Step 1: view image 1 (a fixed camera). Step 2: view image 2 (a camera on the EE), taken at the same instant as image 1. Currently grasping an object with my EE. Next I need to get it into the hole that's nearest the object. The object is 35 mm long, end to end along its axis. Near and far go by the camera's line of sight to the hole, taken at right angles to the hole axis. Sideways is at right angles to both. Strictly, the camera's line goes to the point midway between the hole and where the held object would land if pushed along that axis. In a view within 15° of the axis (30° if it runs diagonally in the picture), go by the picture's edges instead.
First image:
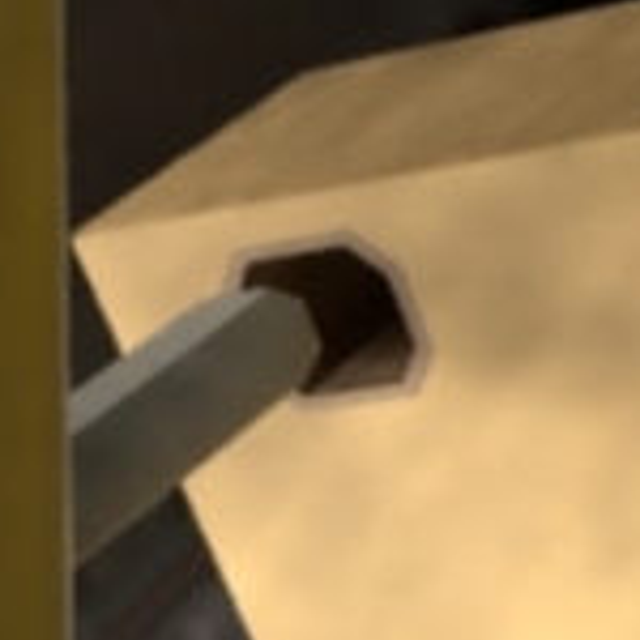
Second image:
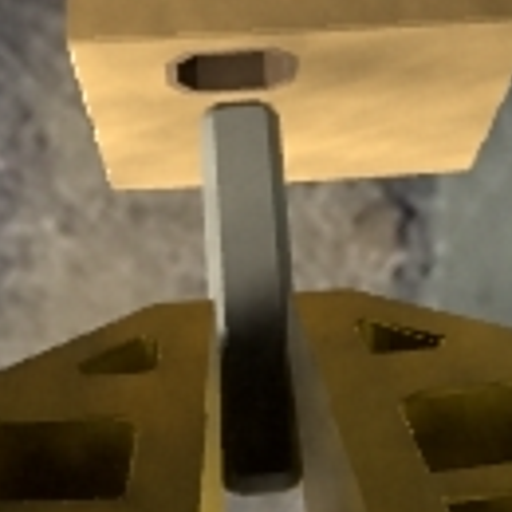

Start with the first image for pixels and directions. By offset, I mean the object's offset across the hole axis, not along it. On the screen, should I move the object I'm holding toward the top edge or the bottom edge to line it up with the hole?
bottom

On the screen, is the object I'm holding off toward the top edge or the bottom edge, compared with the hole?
top

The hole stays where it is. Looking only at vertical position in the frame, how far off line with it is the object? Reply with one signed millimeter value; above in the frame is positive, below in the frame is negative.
+2 mm

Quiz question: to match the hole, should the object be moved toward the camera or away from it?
Away from it
